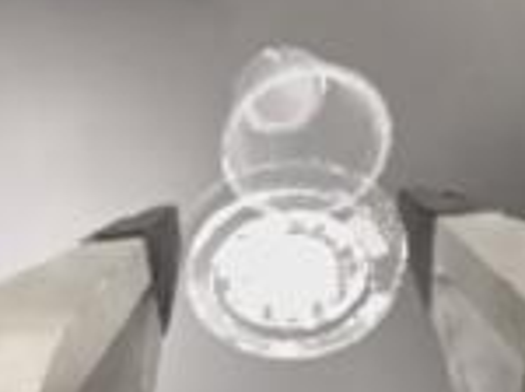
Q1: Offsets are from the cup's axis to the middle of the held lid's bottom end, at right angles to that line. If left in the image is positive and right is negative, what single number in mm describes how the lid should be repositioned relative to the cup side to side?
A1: -13.2 mm
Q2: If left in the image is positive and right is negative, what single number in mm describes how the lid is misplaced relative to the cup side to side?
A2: +13.2 mm
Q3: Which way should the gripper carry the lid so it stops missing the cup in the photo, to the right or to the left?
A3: It should carry it to the right.
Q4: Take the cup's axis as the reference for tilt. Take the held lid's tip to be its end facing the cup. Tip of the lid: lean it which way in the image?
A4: Left
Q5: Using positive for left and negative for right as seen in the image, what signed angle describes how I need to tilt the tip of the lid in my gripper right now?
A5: 9°
